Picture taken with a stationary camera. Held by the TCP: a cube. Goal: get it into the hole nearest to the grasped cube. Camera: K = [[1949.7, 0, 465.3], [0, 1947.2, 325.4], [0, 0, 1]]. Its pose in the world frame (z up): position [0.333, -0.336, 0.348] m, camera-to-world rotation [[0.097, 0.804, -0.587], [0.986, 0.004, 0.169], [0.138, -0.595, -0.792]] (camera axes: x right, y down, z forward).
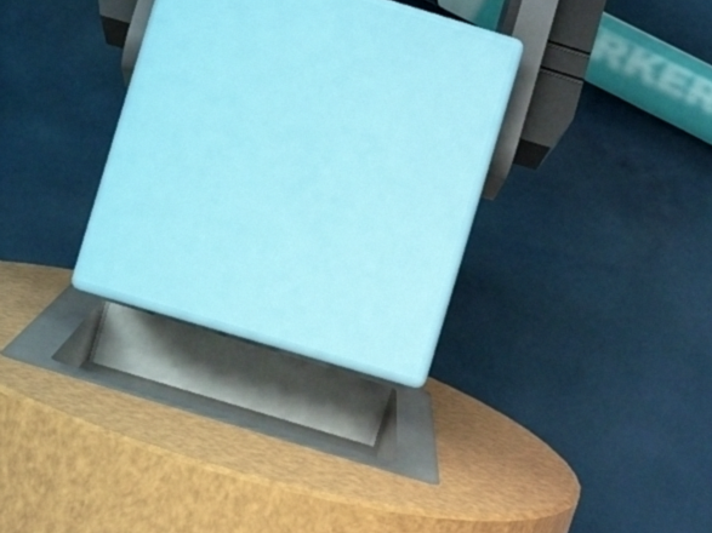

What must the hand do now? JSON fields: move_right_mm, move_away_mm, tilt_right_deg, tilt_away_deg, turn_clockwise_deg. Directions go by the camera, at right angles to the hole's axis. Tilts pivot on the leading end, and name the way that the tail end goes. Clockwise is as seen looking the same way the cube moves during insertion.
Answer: {"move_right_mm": -0.6, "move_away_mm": 8.9, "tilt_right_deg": 0, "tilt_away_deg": -10, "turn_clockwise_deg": -1}

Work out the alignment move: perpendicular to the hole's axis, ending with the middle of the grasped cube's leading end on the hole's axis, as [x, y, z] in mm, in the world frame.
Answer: [-6.6, 0.4, -6.0]

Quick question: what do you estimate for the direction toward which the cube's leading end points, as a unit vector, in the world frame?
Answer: [0.75, -0.28, -0.59]

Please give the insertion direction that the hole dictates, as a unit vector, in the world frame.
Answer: [0.63, -0.27, -0.73]

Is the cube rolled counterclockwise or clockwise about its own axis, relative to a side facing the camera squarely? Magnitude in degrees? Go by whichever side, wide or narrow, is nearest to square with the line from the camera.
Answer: 2° clockwise

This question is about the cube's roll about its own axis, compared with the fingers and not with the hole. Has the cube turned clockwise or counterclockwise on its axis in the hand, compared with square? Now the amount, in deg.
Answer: 0°

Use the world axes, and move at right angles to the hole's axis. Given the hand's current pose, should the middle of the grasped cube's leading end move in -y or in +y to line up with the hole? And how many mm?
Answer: 0.4 mm +y

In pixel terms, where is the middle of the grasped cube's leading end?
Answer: [254, 337]

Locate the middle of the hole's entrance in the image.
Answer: [238, 375]

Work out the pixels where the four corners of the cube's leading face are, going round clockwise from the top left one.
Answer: [67, 286], [110, 292], [409, 380], [423, 390]

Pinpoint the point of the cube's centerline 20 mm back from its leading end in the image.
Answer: [292, 208]

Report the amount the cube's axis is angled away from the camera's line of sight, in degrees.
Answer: 89

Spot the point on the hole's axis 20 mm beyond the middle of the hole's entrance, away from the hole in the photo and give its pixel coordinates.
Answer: [276, 252]

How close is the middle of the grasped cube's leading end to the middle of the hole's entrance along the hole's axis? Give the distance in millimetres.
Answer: 8.1 mm

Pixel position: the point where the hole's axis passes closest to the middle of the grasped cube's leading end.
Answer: [253, 325]
